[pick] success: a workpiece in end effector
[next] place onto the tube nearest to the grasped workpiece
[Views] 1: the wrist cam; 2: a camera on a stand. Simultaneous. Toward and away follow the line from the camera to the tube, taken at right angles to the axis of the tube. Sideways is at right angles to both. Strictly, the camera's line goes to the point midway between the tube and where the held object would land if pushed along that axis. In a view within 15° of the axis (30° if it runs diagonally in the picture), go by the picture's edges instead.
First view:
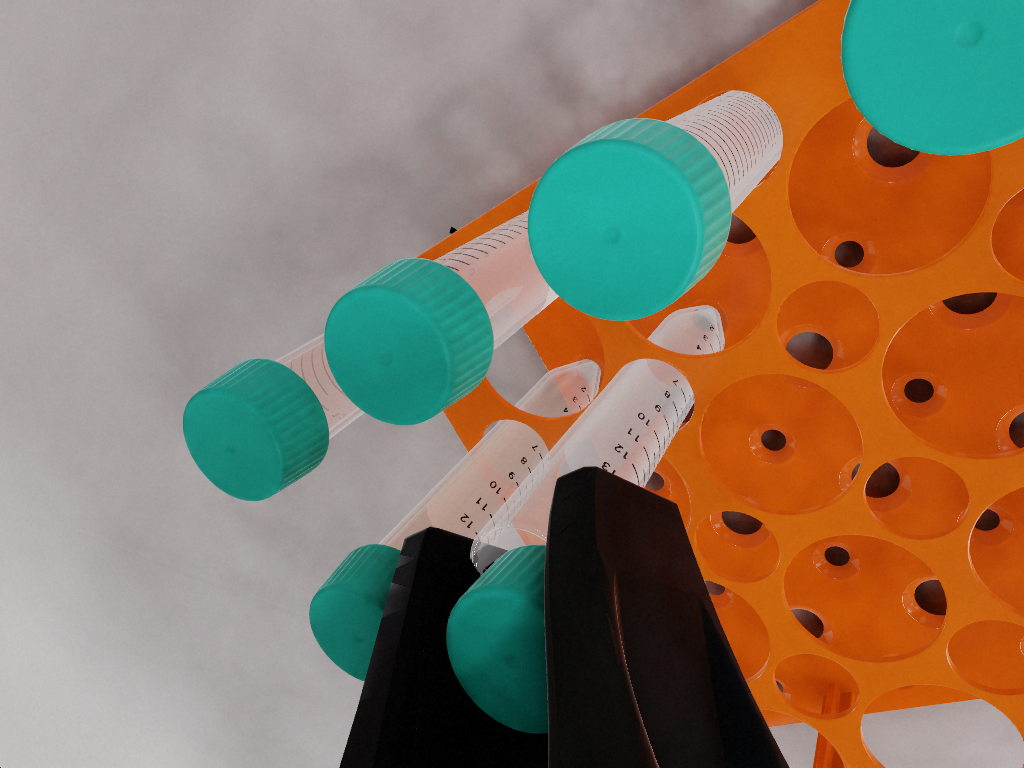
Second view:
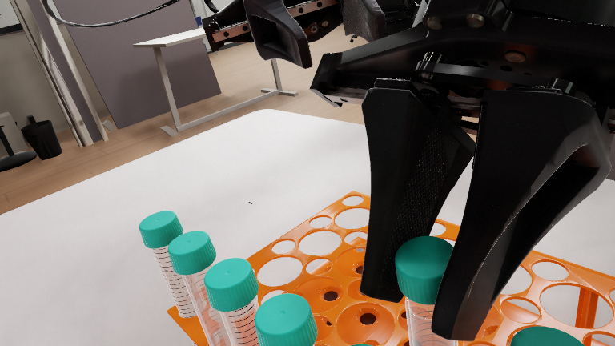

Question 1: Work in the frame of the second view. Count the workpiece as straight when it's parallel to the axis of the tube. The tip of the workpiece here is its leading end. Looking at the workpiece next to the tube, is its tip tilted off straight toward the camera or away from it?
Its tip is tilted off away from the camera.
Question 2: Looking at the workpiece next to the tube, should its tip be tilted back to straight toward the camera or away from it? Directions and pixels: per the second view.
Its tip should be tilted back toward the camera.
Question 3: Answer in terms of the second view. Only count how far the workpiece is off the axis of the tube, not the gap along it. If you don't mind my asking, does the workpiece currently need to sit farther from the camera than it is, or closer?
closer
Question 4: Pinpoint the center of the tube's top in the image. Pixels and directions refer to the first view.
(522, 573)
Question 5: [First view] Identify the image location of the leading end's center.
(553, 618)
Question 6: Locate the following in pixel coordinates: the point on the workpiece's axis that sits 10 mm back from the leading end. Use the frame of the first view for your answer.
(515, 657)
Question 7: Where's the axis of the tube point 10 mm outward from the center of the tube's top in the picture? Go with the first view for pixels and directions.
(491, 618)
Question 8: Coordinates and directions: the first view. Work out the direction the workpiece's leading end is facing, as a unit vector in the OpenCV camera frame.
[0.50, -0.24, 0.83]
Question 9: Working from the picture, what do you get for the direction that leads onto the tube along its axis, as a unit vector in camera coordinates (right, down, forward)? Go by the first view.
[0.42, -0.39, 0.82]
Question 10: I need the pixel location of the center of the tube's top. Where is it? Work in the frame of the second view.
(430, 302)
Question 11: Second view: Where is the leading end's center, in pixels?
(429, 279)
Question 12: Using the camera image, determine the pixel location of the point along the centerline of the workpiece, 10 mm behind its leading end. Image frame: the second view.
(425, 259)
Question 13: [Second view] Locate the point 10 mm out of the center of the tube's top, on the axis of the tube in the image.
(428, 278)
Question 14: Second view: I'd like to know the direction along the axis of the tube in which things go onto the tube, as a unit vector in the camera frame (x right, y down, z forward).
[0.18, 0.89, 0.43]
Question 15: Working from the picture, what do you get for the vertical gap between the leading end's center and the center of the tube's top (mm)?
4 mm
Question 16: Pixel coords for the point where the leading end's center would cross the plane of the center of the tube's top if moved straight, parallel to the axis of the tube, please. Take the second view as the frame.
(430, 288)
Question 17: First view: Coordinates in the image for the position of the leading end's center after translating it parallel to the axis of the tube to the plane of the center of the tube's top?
(563, 600)
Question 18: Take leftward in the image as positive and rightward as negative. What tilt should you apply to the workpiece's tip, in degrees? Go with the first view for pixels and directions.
8.3°
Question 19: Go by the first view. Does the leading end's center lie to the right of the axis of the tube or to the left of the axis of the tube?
Right
